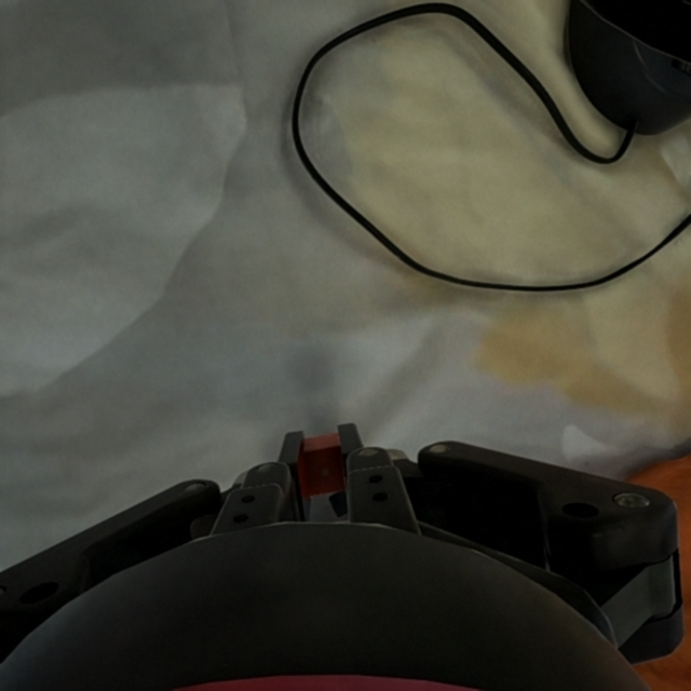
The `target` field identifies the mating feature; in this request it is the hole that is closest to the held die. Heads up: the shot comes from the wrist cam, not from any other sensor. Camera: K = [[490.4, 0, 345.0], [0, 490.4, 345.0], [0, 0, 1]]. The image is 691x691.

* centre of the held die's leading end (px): x=326, y=485
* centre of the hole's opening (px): x=354, y=495
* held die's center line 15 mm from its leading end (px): x=320, y=445
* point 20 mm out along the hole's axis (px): x=332, y=448
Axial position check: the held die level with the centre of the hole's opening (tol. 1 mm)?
no
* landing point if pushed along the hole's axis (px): x=337, y=507
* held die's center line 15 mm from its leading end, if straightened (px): x=309, y=448
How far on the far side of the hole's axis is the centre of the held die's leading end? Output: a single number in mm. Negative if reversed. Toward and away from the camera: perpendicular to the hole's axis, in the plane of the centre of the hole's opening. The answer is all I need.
-2
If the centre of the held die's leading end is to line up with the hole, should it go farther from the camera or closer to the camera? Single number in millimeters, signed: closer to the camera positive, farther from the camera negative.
-2
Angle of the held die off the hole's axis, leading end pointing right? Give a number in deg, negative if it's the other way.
-15
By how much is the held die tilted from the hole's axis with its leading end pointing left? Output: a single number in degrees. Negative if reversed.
15
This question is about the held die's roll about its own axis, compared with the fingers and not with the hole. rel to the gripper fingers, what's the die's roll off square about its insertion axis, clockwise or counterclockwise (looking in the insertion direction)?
counterclockwise
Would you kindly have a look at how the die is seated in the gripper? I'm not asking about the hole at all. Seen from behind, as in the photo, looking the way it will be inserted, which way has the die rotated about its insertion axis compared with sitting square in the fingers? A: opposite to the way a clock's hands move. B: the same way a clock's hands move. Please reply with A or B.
A
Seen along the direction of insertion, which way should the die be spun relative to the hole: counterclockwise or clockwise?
It should be spun counterclockwise.
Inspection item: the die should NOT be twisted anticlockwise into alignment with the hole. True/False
False
